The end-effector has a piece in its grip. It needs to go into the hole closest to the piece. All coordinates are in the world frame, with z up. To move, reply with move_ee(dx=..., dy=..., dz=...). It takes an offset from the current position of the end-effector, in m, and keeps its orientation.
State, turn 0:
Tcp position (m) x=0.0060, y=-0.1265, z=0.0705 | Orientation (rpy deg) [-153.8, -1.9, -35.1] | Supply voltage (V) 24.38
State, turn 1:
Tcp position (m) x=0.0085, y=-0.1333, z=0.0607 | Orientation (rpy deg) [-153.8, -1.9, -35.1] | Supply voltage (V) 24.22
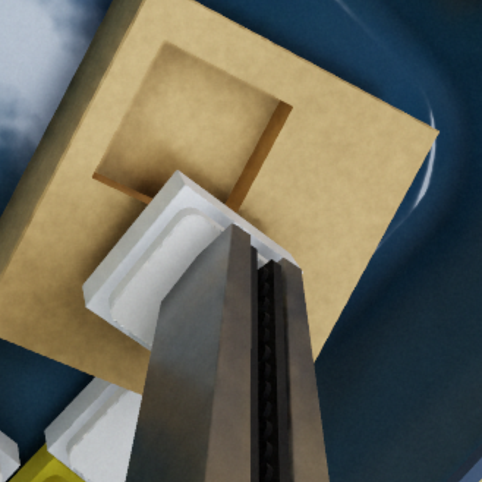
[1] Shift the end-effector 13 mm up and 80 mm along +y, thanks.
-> move_ee(dx=0.0000, dy=0.0800, dz=0.0130)
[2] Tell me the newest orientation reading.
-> [-153.8, -1.9, -35.1]
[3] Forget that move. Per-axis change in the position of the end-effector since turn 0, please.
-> x=0.0025, y=-0.0068, z=-0.0098
